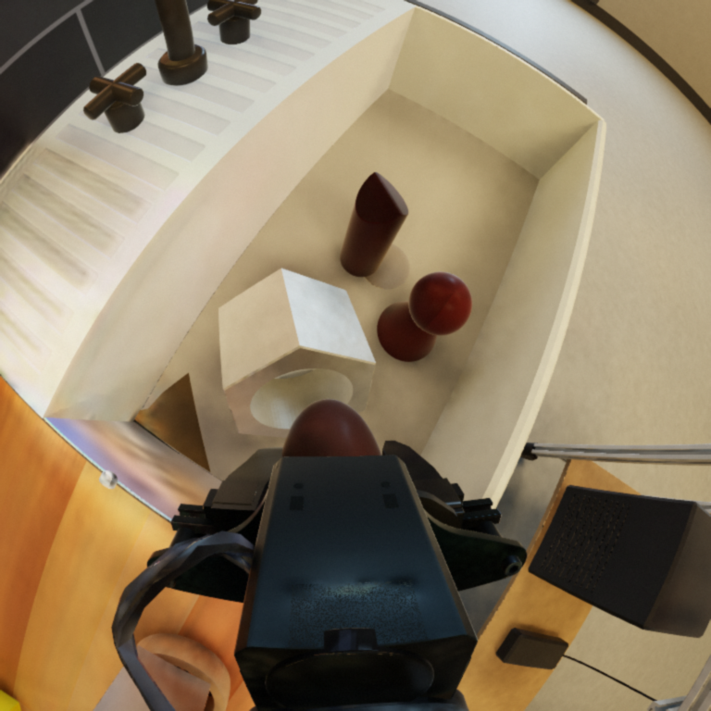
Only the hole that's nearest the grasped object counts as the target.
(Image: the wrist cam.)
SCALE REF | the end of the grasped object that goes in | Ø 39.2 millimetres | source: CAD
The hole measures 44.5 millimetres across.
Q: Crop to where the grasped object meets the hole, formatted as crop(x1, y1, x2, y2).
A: crop(210, 260, 490, 540)
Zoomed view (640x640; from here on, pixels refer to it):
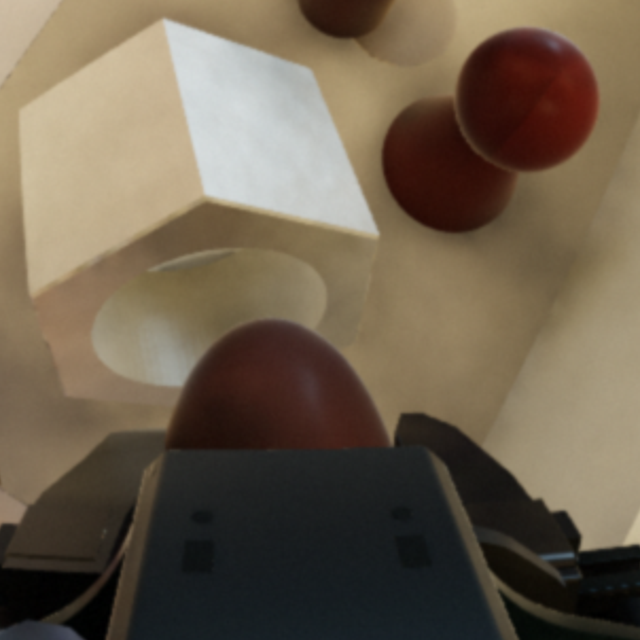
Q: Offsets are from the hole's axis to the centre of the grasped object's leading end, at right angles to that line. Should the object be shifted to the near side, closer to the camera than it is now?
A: No
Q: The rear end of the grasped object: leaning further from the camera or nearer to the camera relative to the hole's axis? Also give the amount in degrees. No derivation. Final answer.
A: further, 9°
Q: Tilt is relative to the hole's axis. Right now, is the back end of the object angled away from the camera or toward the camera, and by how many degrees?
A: Away from the camera, 9 degrees
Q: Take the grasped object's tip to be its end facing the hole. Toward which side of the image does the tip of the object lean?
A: Right
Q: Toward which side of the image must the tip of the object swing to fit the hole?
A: Left
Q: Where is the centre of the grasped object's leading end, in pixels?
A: (264, 322)
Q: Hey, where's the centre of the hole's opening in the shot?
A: (211, 324)
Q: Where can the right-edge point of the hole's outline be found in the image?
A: (326, 294)
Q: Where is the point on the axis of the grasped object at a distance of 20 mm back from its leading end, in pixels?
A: (274, 433)
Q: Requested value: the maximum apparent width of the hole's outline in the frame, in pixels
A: 240 px
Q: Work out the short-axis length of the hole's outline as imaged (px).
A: 130 px
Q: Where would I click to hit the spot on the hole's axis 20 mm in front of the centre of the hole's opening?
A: (234, 419)
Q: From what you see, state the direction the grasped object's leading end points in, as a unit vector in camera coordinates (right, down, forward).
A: [-0.11, -0.87, 0.48]
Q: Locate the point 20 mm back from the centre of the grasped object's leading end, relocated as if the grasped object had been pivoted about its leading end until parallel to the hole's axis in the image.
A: (294, 423)
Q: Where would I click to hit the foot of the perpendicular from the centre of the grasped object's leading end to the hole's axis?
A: (218, 355)
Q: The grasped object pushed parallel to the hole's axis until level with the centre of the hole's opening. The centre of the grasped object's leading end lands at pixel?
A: (255, 291)
